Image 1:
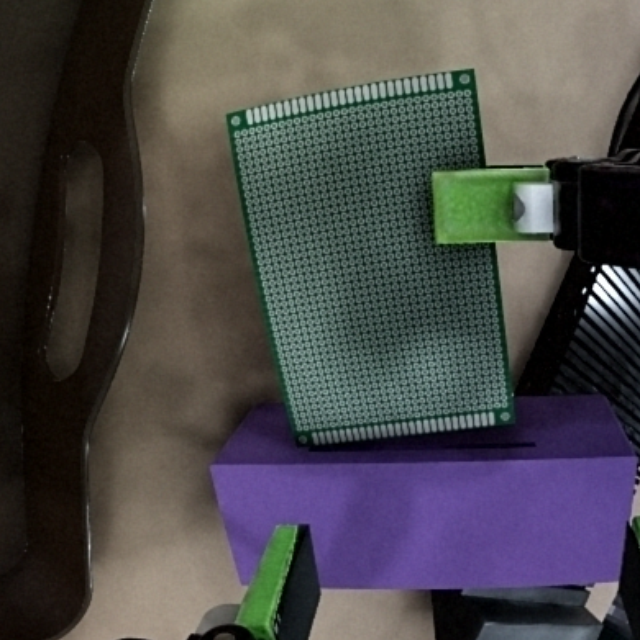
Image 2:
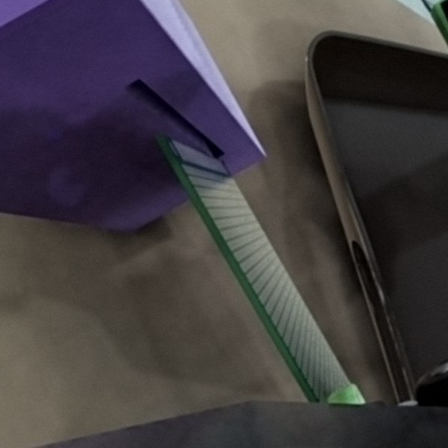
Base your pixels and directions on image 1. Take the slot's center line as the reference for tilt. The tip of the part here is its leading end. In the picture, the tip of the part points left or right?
right
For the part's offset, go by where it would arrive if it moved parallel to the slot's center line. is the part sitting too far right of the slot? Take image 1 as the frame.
no
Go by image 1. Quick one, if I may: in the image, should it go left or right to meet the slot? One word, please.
right
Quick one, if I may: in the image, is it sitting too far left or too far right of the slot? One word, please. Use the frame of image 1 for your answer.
left
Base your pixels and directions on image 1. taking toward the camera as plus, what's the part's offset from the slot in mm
-2 mm
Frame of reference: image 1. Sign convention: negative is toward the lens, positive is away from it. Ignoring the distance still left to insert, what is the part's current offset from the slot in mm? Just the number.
2
